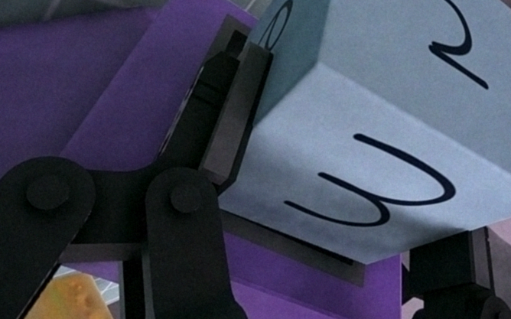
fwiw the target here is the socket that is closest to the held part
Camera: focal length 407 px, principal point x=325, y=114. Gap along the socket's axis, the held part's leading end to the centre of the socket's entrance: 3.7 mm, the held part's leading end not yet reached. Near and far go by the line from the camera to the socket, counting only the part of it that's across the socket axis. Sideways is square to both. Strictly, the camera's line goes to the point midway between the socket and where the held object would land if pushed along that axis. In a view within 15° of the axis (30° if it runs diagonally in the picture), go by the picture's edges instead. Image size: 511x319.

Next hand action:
Swing the held part's back end 4° to the far side, pivoting on its leading end. Move the held part 4.4 mm toward the top of the picture. Then push it straight in.
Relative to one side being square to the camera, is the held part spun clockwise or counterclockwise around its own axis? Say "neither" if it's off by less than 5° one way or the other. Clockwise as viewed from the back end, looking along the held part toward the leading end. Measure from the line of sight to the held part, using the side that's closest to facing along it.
counterclockwise
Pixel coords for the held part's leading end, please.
x=303, y=141
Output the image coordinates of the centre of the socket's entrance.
x=289, y=138
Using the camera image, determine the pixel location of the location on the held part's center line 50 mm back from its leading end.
x=395, y=67
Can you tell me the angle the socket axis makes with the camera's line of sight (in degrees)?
44°
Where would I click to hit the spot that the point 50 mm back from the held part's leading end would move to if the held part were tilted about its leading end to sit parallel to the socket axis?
x=400, y=63
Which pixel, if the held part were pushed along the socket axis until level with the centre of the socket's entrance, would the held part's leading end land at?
x=298, y=146
